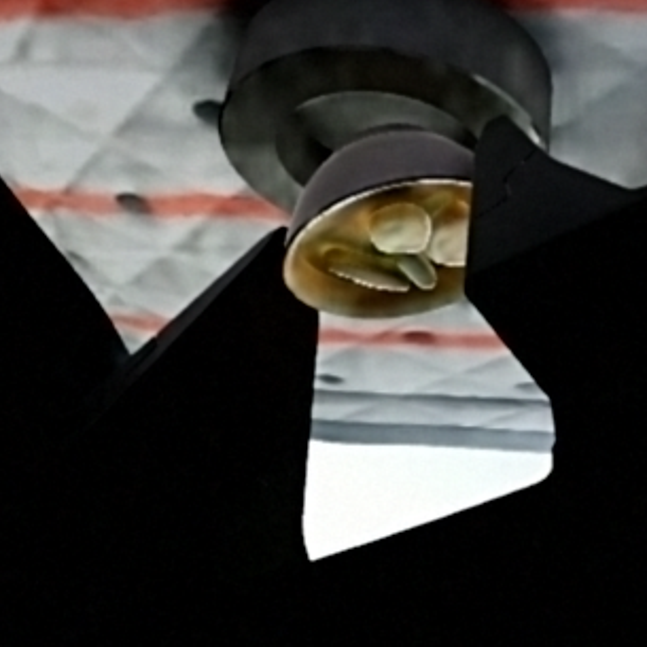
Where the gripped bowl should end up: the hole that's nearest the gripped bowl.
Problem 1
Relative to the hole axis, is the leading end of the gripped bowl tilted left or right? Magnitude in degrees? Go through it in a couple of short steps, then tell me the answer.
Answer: Leading end at (386, 162)
20 mm back along its center line: (406, 255)
If it were straight, that would be at (370, 258)
The difference has a component of 35.5 px right
At about 5.96 px/mm, that's 35.5 / 5.96 = 6.0 mm
Its back end leans asin(6.0 / 20) = 17° that way, so its leading end points left
Answer: Left, 17°

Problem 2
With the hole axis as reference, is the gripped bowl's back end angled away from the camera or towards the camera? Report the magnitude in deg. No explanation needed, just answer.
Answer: Towards, 5°

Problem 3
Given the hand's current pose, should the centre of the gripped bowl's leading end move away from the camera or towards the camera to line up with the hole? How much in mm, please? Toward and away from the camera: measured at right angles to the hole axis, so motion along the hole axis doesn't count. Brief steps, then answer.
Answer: Leading end at (386, 162), hole at (380, 159)
Gap along the axis ≈ 4.6 mm
Pushed straight in, it lands at (389, 141)
Its miss has a component of 19.4 px towards the camera
Scale that way ≈ 3.14 px/mm
Offset = 19.4 / 3.14 = 6.2 mm
Answer: Away, 6.2 mm

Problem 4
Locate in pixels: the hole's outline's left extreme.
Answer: (274, 141)

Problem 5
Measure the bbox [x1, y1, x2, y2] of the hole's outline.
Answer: [274, 90, 488, 218]

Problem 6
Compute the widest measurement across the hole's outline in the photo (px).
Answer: 215 px

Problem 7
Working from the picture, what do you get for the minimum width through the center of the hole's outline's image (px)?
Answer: 123 px

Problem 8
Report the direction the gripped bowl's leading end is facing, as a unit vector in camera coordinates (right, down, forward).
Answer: [-0.22, -0.79, 0.58]

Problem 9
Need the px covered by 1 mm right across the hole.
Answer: 5.4

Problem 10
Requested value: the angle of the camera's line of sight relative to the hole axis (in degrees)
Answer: 55°
